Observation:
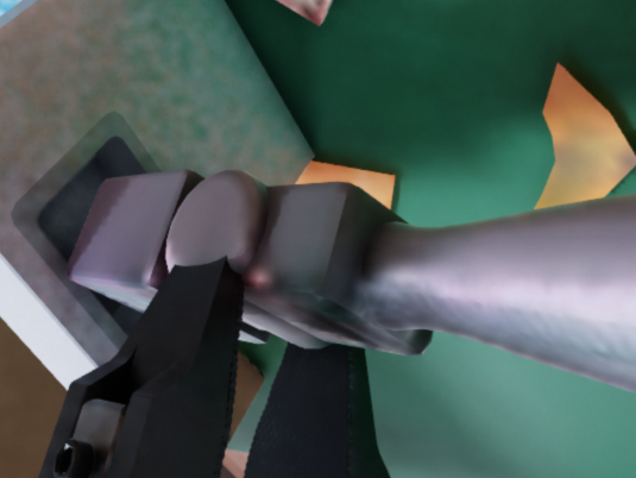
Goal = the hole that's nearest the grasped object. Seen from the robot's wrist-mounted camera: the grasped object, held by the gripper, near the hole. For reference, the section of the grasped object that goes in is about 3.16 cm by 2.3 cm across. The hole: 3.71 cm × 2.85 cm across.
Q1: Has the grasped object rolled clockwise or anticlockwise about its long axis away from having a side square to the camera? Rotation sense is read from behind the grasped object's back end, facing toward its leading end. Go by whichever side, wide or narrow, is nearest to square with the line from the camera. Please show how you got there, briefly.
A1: Across its leading end, its midline runs from (119, 302) to (154, 207)
Square to the camera, that would run from (134, 305) to (140, 202)
So it's rolled about 20° clockwise
Final answer: clockwise
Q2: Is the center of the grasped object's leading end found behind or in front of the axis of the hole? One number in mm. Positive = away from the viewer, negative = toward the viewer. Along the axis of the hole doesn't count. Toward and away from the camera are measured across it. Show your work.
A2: Leading end at (137, 253), hole at (125, 236)
Gap along the axis ≈ 1.3 mm
Pushed straight in, it lands at (133, 253)
Its miss has a component of 9.7 px away from the viewer
Scale that way ≈ 3.61 px/mm
Offset = 9.7 / 3.61 = 2.7 mm
Final answer: 2.7
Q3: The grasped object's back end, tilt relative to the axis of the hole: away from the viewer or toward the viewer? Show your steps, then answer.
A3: If it were straight, the grasped object would be seen about 37° from end-on
It's seen about 33° from end-on
Its back end leans 37 - 33 = 4° toward the viewer, so its leading end points away from the viewer
Final answer: toward
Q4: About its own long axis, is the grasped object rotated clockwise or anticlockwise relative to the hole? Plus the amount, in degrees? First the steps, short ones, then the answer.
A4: Across its leading end, its midline runs from (119, 302) to (154, 207)
Matched to the hole, that would run from (104, 291) to (167, 218)
So it's rolled about 22° anticlockwise
Final answer: 22 degrees anticlockwise
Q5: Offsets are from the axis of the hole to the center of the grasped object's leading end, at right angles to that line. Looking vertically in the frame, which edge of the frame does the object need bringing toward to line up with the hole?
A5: The top edge
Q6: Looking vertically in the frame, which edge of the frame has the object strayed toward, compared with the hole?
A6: The bottom edge
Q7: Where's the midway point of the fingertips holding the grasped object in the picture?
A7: (289, 227)
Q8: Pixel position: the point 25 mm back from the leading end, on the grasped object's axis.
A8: (208, 257)
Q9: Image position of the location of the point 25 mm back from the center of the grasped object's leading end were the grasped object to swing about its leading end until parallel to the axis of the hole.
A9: (215, 257)
